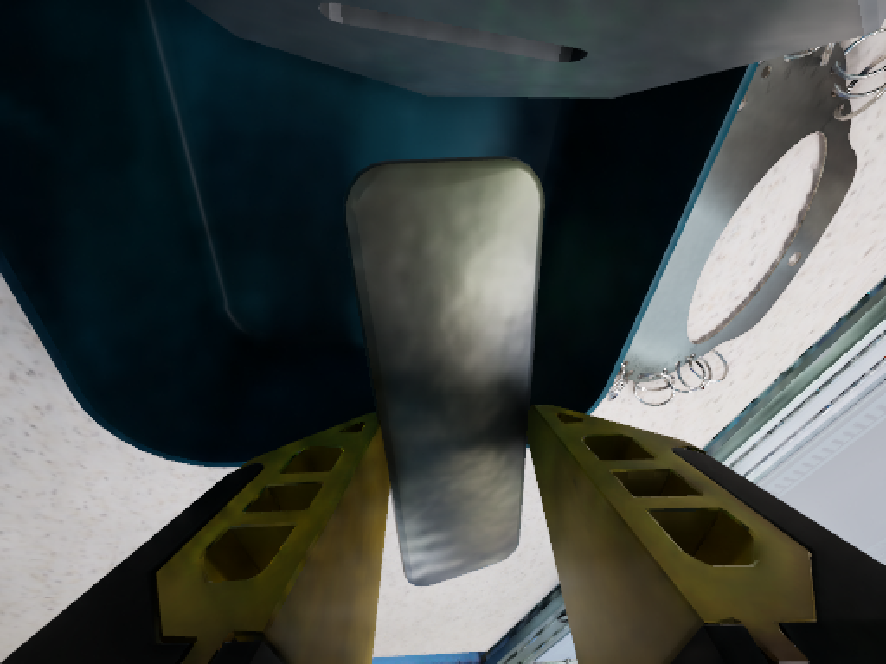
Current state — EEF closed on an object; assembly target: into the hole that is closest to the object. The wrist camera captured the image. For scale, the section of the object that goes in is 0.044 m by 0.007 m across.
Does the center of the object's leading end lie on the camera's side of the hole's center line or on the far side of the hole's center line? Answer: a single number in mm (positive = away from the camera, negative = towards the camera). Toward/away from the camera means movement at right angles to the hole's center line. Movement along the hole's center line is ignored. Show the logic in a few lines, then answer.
Leading end at [446, 158], hole at [459, 36]
Gap along the axis ≈ 18.7 mm
Pushed straight in, it lands at [458, 35]
Its miss has a component of 0.5 px towards the camera
Scale that way ≈ 1.93 px/mm
Offset = 0.5 / 1.93 = 0.3 mm
So: -0.3

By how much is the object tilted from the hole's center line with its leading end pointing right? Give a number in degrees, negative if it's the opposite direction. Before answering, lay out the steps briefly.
Leading end at [446, 158]
50 mm back along its center line: [455, 371]
If it were straight, that would be at [426, 363]
The difference has a component of 29.0 px right
At about 3.69 px/mm, that's 29.0 / 3.69 = 7.9 mm
Its rear end leans asin(7.9 / 50) = 9° that way, so its leading end points left
So: -9

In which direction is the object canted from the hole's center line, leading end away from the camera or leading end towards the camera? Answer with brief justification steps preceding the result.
If it were straight, the object would be seen about 90° from end-on
It's seen about 86° from end-on
Its rear end leans 90 - 86 = 4° towards the camera, so its leading end points away from the camera
So: Away

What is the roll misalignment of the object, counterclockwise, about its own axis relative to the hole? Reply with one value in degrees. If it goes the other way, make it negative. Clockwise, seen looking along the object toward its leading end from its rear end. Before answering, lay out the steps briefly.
Across its leading end, its midline runs from [359, 161] to [523, 155]
Matched to the hole, that would run from [360, 162] to [528, 154]
So it's rolled about 8° clockwise
So: -8

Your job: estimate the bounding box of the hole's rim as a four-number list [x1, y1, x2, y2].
[320, 4, 585, 62]

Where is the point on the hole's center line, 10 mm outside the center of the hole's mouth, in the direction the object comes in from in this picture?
[452, 106]

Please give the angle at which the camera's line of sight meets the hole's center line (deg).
76 deg

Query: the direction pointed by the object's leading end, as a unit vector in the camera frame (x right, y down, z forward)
[-0.05, -0.91, -0.41]
